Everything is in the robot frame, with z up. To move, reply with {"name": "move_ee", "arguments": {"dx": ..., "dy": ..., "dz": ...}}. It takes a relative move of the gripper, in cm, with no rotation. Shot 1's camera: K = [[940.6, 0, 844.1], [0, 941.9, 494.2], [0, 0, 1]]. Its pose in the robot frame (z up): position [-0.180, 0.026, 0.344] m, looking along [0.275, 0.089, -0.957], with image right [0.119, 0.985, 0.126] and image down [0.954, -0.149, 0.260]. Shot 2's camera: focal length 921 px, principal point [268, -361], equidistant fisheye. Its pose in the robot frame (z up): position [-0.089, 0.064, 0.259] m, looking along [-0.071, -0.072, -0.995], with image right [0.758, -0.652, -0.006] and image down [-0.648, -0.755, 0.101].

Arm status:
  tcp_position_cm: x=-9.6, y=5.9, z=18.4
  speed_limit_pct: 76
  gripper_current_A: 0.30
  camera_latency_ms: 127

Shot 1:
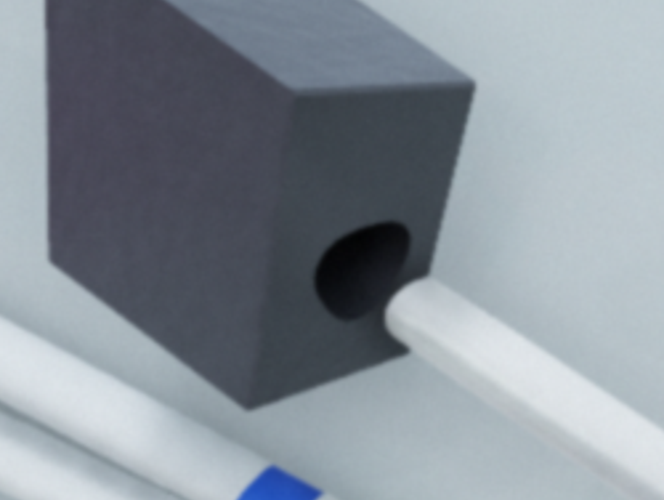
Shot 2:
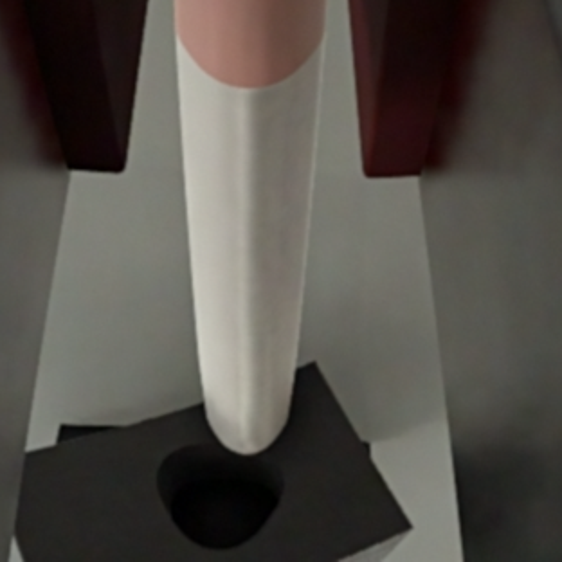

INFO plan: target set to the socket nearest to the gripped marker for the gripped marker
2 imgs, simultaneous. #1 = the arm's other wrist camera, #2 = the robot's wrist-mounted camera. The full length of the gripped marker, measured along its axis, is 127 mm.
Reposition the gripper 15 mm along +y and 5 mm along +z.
{"name": "move_ee", "arguments": {"dx": 0.0, "dy": 1.5, "dz": 0.5}}

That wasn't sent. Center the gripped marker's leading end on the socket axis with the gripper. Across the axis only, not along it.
{"name": "move_ee", "arguments": {"dx": -0.6, "dy": -0.1, "dz": 1.2}}
